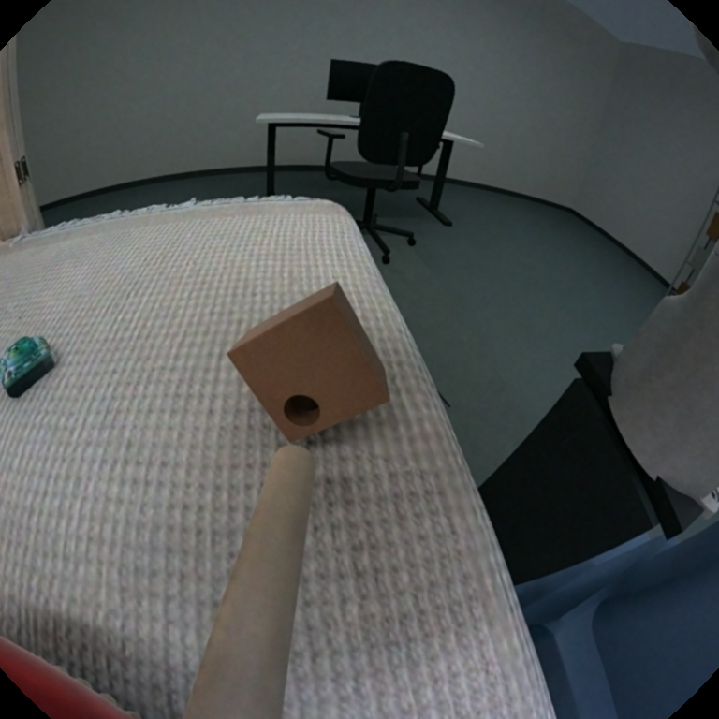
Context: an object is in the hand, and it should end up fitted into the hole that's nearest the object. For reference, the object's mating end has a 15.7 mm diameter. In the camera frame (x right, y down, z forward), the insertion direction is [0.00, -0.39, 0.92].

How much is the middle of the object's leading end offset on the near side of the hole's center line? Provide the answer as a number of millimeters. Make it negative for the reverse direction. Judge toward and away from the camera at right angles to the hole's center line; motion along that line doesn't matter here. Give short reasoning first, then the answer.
Leading end at (295, 460), hole at (301, 411)
Gap along the axis ≈ 34.6 mm
Pushed straight in, it lands at (308, 410)
Its miss has a component of 2.5 px to the near side
Scale that way ≈ 1.85 px/mm
Offset = 2.5 / 1.85 = 1.4 mm
=> 1.4
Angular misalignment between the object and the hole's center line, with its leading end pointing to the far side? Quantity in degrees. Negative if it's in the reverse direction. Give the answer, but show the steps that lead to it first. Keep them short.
If it were straight, the object would be seen about 42° from end-on
It's seen about 33° from end-on
Its rear end leans 42 - 33 = 9° to the near side, so its leading end points to the far side
=> 9
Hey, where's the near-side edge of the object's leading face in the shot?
(300, 443)
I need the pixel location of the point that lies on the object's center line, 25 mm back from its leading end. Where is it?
(284, 504)
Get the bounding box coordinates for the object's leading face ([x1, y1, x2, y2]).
[275, 442, 316, 477]
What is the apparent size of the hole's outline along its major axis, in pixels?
37
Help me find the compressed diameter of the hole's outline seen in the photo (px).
31
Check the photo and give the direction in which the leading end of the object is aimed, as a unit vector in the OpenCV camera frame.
[-0.03, -0.25, 0.97]
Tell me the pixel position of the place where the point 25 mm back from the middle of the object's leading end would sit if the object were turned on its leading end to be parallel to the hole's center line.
(283, 513)
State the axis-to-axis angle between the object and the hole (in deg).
9
